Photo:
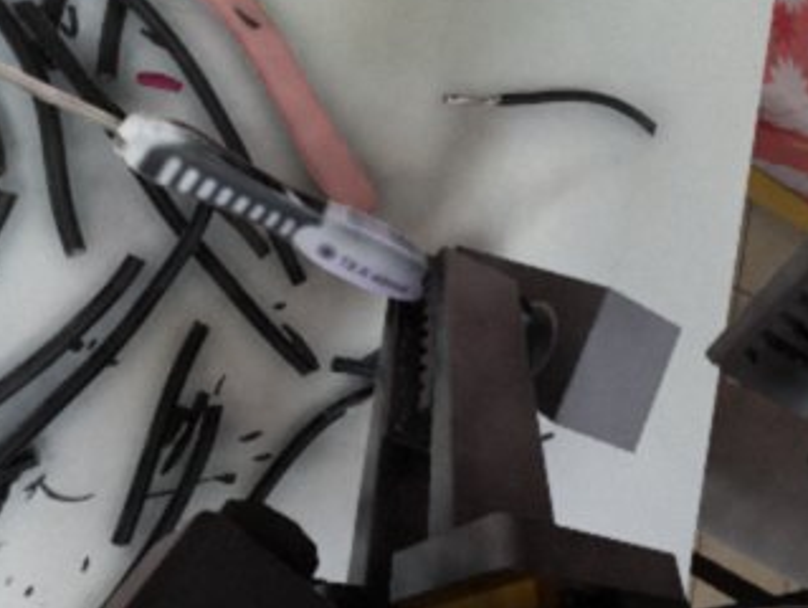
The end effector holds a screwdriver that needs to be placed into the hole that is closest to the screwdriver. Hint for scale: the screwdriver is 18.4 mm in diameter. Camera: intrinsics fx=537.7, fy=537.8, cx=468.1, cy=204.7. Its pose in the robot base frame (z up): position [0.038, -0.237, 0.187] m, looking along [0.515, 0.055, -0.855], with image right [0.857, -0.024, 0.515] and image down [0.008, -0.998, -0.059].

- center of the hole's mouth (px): [527, 339]
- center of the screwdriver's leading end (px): [512, 325]
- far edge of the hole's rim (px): [509, 330]
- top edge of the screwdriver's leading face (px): [526, 295]
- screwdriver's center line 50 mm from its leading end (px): [355, 247]
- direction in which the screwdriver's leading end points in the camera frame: [0.78, 0.46, 0.42]
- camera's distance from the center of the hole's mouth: 15.4 cm
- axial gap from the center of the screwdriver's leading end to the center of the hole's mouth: 5.3 mm
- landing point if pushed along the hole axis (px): [526, 332]
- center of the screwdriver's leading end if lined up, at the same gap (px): [513, 333]
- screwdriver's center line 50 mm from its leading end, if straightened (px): [354, 251]
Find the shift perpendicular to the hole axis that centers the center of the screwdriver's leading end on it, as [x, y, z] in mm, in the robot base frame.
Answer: [-0.9, -1.8, 1.5]
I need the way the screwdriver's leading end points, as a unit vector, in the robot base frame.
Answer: [0.89, -0.46, 0.01]
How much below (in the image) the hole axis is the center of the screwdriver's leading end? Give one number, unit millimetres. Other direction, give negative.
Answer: -1.8
